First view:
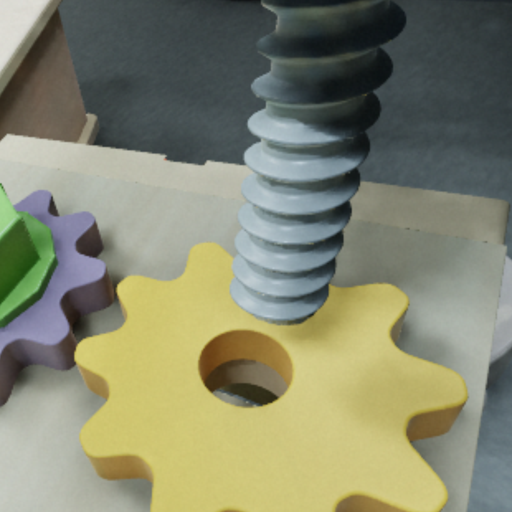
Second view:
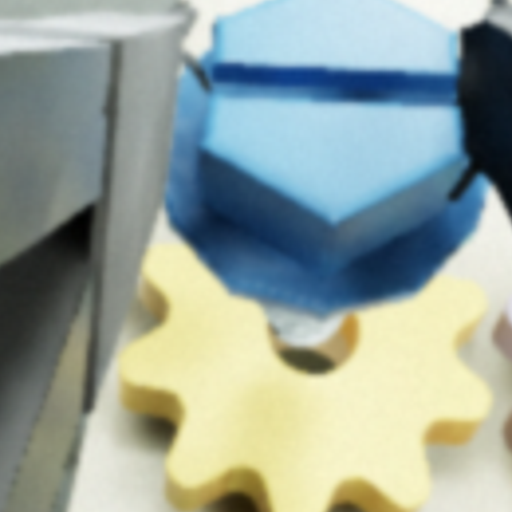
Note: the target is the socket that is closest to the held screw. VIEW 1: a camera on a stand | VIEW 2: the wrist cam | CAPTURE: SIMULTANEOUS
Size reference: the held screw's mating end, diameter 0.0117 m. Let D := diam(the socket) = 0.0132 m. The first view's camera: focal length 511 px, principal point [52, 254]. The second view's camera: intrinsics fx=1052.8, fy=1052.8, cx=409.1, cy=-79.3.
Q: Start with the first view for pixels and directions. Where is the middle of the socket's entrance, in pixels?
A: [244, 365]

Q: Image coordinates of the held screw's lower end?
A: [272, 298]

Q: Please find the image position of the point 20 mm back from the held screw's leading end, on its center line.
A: [296, 170]

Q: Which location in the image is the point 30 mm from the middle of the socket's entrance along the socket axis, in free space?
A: [238, 223]

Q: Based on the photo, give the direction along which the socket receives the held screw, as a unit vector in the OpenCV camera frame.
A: [0.28, 0.68, 0.68]

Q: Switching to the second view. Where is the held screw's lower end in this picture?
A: [305, 307]

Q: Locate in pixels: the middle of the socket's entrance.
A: [313, 328]

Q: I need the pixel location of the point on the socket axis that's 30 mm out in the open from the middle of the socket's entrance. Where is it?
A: [346, 215]

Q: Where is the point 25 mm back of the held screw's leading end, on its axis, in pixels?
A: [317, 232]

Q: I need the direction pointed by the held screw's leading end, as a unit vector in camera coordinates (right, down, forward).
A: [-0.13, 0.63, 0.77]

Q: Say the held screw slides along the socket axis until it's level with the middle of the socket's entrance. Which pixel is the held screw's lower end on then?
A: [293, 352]

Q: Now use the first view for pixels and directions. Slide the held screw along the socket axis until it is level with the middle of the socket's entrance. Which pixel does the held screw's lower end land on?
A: [271, 352]

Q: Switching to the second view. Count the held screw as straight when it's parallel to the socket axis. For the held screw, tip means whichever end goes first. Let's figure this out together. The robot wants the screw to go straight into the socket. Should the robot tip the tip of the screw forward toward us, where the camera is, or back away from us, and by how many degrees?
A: Forward toward us, 9 degrees.

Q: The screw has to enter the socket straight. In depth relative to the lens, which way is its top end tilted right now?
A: Toward the lens

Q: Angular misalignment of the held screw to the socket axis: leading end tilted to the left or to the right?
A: right

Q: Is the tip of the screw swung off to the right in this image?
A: Yes.

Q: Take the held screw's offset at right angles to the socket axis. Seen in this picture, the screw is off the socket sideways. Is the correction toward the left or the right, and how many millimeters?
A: Toward the right, 1.9 mm

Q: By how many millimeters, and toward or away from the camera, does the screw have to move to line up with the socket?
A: 4.3 mm away from the camera.
